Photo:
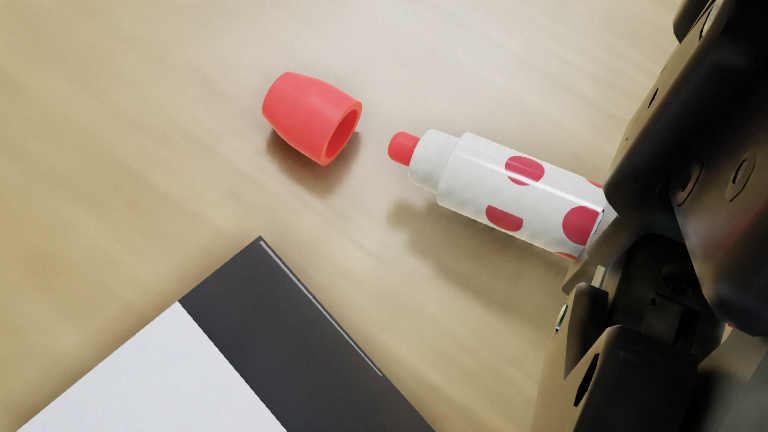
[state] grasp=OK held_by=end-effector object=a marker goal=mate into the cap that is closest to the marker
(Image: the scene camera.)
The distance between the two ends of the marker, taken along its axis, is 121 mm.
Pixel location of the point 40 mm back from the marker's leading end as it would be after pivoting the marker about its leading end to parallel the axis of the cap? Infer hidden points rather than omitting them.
(547, 238)
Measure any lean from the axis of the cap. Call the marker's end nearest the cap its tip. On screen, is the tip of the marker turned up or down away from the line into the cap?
down
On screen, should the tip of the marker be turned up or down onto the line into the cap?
up
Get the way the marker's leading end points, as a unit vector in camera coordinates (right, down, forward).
[-0.88, -0.38, 0.27]
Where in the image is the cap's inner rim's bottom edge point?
(326, 158)
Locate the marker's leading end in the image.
(391, 143)
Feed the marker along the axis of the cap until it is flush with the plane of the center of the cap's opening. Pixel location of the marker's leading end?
(343, 113)
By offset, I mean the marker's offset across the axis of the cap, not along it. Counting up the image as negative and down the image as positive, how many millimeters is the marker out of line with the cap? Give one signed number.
-4.2 mm
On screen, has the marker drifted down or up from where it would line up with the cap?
Up
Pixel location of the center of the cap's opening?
(341, 133)
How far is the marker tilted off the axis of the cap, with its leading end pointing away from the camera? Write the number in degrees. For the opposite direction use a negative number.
6
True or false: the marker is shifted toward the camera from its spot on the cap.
True
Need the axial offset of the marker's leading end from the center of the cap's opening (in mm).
13.0 mm
